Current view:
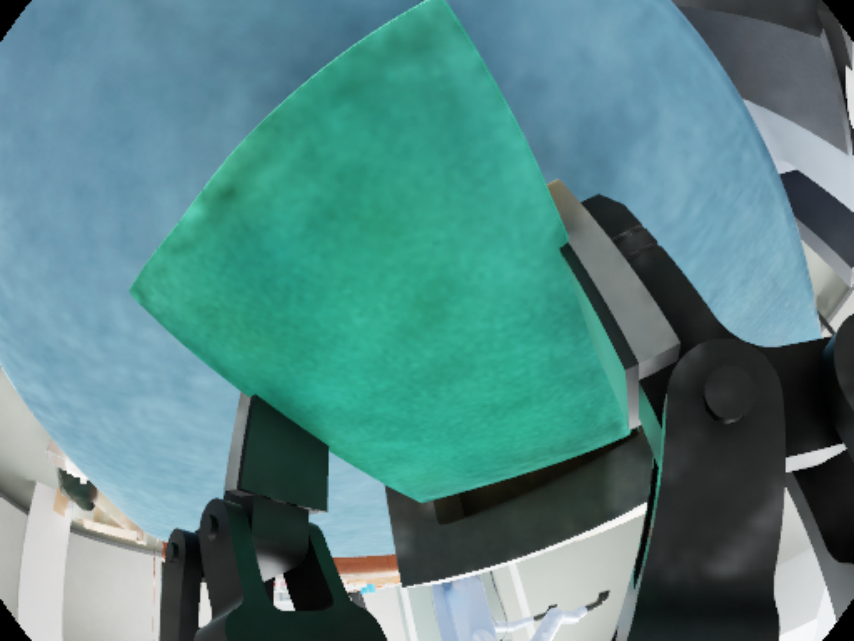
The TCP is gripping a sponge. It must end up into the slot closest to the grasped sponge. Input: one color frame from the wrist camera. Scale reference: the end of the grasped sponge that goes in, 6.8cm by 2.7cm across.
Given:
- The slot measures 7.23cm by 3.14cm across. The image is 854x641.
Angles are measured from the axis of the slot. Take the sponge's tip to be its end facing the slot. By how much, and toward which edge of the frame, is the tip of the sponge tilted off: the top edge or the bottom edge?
10° toward the bottom edge

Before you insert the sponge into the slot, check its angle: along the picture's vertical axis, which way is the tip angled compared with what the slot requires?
Down

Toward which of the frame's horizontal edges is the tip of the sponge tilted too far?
Toward the bottom edge

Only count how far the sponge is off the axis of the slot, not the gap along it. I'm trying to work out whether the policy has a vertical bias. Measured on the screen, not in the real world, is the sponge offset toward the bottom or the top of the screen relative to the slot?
Top

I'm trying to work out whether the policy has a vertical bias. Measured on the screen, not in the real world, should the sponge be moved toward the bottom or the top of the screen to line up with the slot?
Bottom

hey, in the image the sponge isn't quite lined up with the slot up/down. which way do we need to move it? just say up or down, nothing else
down

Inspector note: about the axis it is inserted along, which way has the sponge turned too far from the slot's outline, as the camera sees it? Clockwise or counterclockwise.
clockwise

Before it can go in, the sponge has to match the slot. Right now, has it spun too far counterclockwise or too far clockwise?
clockwise

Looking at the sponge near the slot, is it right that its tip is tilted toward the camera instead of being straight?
Yes
